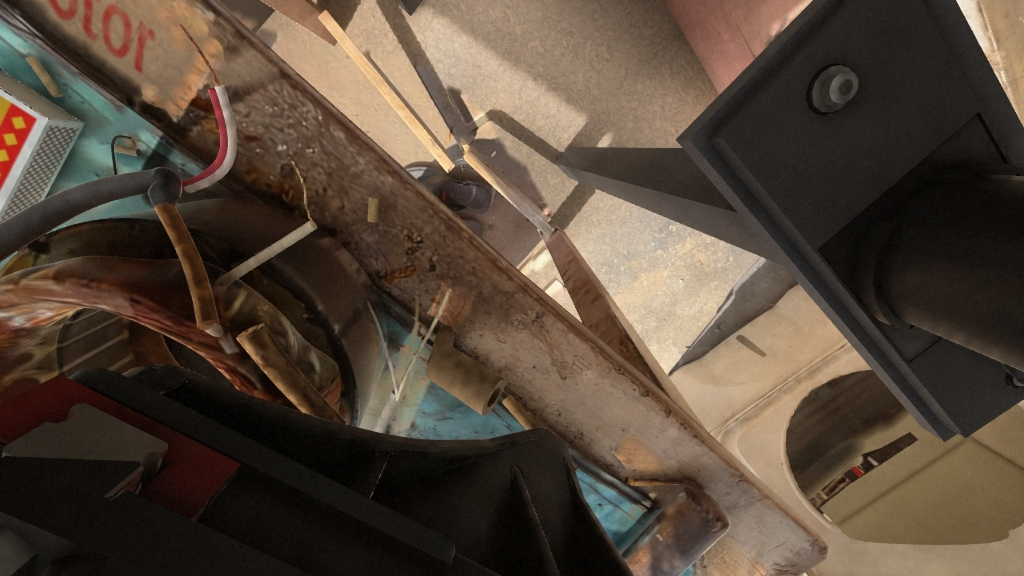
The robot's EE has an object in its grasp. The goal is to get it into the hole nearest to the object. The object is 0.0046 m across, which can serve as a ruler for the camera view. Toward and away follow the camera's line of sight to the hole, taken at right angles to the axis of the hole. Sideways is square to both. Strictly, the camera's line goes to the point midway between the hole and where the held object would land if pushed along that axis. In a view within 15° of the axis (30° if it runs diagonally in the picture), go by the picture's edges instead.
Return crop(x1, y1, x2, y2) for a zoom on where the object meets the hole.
crop(440, 350, 540, 450)
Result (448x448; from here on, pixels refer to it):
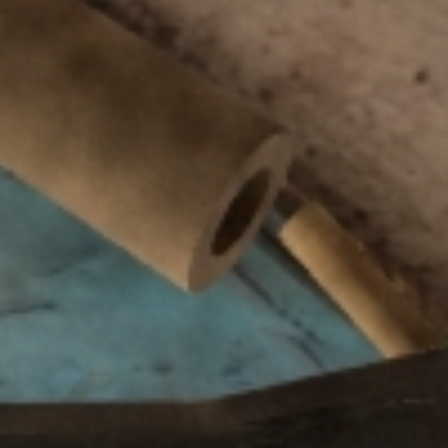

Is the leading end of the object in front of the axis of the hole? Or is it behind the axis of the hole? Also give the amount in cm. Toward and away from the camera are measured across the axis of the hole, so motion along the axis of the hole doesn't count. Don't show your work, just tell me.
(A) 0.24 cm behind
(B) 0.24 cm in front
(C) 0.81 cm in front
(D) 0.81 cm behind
C

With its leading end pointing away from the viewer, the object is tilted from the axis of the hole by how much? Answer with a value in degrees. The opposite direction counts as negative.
1

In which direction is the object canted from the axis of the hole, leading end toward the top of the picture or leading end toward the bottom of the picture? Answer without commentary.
up

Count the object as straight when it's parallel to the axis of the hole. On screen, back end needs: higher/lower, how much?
Higher, 15°
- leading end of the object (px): x=298, y=219
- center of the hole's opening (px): x=241, y=211
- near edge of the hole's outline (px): x=229, y=204
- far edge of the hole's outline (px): x=253, y=219
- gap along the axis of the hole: 0.71 cm
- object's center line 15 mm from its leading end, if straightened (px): x=444, y=313
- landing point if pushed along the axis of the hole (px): x=233, y=178
